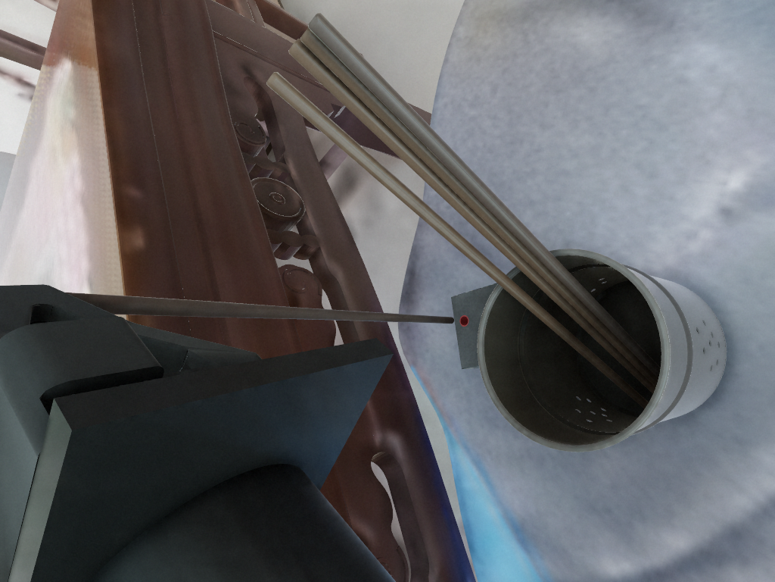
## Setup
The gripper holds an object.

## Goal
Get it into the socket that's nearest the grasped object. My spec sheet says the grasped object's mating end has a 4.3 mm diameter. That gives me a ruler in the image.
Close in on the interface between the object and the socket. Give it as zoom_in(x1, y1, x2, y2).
zoom_in(390, 270, 490, 370)
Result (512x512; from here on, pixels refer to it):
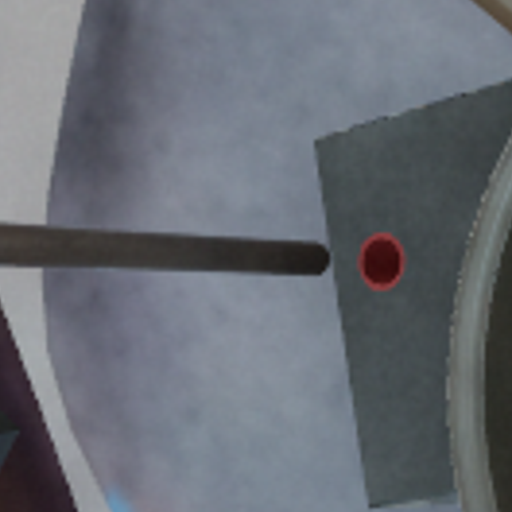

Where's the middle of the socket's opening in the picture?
[381, 261]

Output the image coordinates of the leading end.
[320, 259]

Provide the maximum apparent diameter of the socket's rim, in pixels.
47 px

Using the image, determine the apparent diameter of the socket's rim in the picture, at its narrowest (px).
38 px

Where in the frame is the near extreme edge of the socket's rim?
[400, 262]

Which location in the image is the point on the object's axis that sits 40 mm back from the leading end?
[78, 247]

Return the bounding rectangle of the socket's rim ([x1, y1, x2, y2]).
[362, 238, 400, 285]

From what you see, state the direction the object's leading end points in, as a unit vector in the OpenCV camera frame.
[0.72, 0.07, 0.70]

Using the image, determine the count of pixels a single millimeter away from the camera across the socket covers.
7.0

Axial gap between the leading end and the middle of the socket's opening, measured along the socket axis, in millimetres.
7.9 mm

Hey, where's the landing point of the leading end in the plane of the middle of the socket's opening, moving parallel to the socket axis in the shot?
[363, 261]

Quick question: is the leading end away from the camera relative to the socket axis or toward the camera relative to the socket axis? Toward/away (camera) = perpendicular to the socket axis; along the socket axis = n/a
Away

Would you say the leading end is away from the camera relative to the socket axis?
Yes

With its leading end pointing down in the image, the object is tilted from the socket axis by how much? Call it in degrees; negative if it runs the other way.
0

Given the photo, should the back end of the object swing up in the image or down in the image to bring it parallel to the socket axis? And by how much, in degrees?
0 degrees

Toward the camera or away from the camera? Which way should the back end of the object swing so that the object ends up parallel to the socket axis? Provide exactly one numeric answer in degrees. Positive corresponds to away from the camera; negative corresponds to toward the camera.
0
